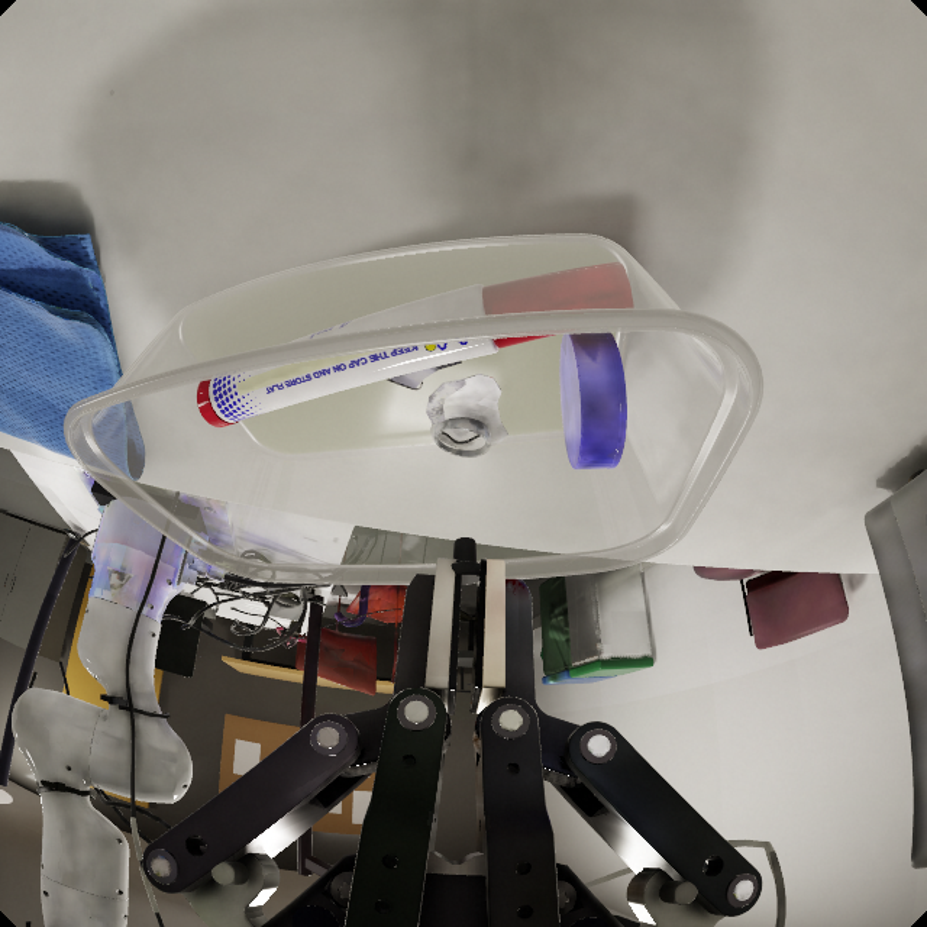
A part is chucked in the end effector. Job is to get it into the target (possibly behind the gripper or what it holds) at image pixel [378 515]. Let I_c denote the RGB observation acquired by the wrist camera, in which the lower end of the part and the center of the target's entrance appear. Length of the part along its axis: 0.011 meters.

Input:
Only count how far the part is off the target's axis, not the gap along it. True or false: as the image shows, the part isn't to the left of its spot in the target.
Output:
True
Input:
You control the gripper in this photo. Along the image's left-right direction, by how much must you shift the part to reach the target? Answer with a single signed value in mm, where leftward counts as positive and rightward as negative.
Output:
+23.0 mm
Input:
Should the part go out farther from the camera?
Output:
No
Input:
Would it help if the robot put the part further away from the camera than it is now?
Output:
No
